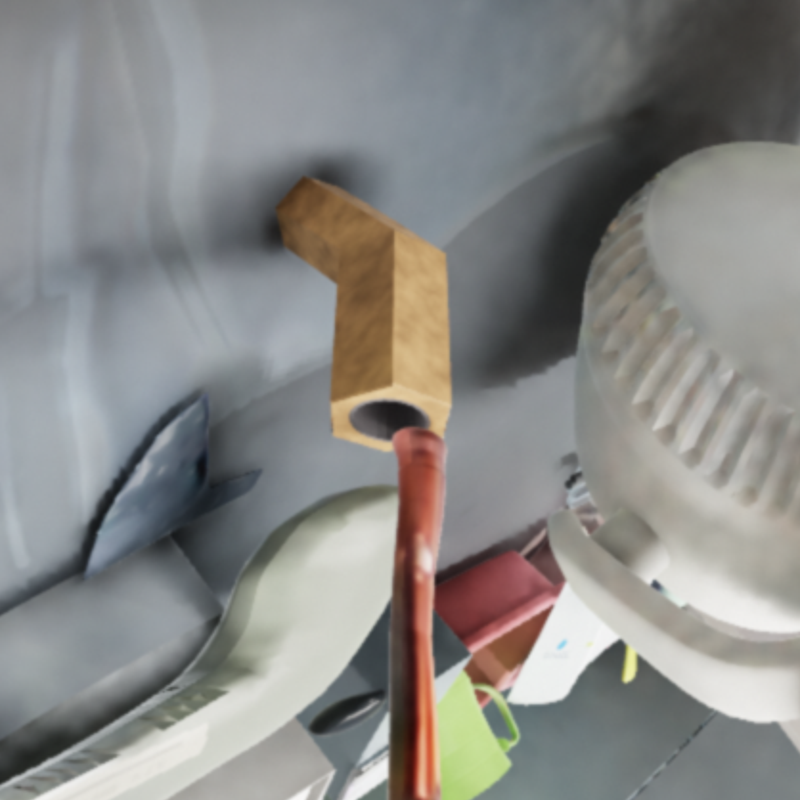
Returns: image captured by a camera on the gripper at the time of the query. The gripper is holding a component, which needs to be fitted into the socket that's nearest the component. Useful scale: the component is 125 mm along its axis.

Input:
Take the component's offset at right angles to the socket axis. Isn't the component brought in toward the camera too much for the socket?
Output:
No
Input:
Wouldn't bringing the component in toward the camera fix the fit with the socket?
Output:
Yes
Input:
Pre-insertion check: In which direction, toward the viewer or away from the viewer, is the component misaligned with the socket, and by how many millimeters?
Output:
Away from the viewer, 1.8 mm
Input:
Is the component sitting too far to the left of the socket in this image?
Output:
No
